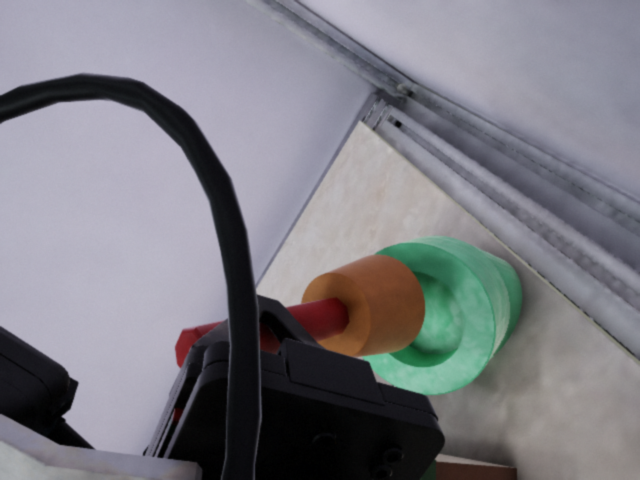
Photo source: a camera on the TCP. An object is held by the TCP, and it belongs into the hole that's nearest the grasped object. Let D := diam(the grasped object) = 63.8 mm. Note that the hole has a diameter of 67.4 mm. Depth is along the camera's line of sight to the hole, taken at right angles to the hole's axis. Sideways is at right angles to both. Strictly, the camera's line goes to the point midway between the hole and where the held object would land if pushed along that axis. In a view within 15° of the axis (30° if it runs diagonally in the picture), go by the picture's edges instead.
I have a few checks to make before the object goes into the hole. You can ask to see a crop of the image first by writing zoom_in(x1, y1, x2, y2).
zoom_in(230, 80, 580, 430)
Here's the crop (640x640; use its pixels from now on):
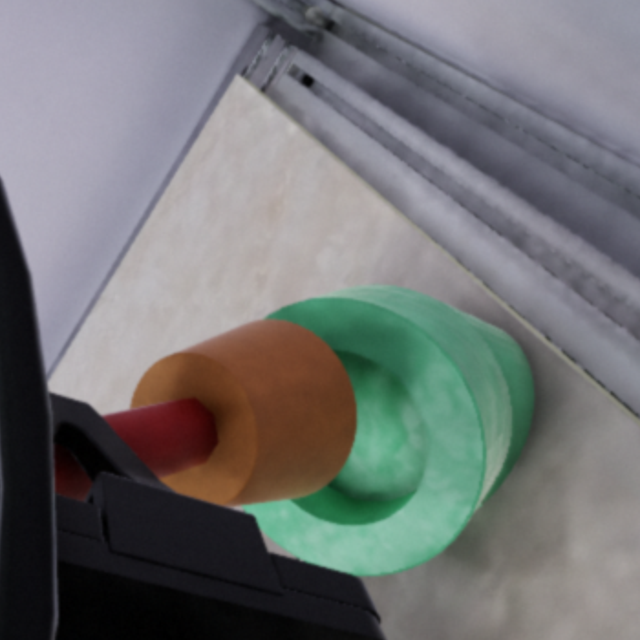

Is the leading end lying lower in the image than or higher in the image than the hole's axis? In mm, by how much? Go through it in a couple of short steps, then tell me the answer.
Leading end at (272, 408), hole at (337, 438)
Gap along the axis ≈ 28.3 mm
Pushed straight in, it lands at (303, 392)
Its miss has a component of 56.5 px up in the image
Scale that way ≈ 2.69 px/mm
Offset = 56.5 / 2.69 = 21.0 mm
Answer: higher, 21.0 mm

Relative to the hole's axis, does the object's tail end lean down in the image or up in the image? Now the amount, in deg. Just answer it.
up, 7°

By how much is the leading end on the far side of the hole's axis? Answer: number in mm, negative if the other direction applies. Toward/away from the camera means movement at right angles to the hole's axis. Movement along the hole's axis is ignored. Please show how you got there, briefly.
Leading end at (272, 408), hole at (337, 438)
Gap along the axis ≈ 28.3 mm
Pushed straight in, it lands at (303, 392)
Its miss has a component of 3.5 px away from the camera
Scale that way ≈ 2.37 px/mm
Offset = 3.5 / 2.37 = 1.5 mm
Answer: +1.5

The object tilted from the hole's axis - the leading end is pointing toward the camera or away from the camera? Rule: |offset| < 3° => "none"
none

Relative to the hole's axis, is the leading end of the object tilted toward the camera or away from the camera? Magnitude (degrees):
toward, 1°
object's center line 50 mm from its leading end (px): (193, 430)
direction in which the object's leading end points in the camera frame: [0.59, -0.02, 0.80]
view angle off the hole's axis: 26°
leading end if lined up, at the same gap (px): (308, 458)
